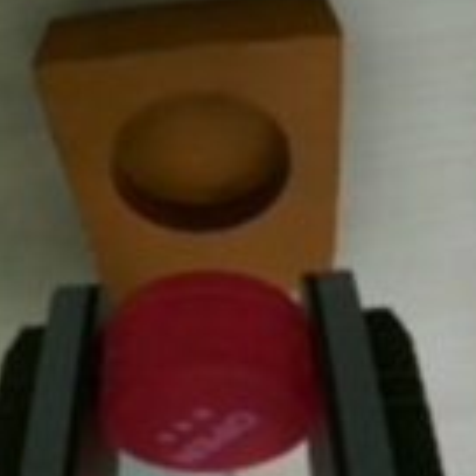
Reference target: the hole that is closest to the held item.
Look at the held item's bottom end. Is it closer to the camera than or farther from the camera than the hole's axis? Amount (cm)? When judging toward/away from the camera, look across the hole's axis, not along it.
Closer, 0.27 cm
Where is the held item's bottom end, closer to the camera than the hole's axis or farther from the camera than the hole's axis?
Closer
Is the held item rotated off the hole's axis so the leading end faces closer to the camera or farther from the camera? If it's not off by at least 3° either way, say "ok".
ok
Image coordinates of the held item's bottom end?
(206, 338)
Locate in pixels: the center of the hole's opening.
(200, 168)
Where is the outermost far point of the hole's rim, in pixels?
(201, 233)
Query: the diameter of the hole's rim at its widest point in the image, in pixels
183 px
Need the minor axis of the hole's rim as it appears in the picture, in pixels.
142 px
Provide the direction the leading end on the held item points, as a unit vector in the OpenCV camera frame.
[0.00, -0.74, 0.67]
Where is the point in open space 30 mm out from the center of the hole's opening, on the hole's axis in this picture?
(202, 289)
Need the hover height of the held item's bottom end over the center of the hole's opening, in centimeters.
4.15 cm
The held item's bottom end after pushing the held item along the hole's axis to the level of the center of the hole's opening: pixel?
(201, 156)
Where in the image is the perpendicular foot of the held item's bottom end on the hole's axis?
(204, 349)
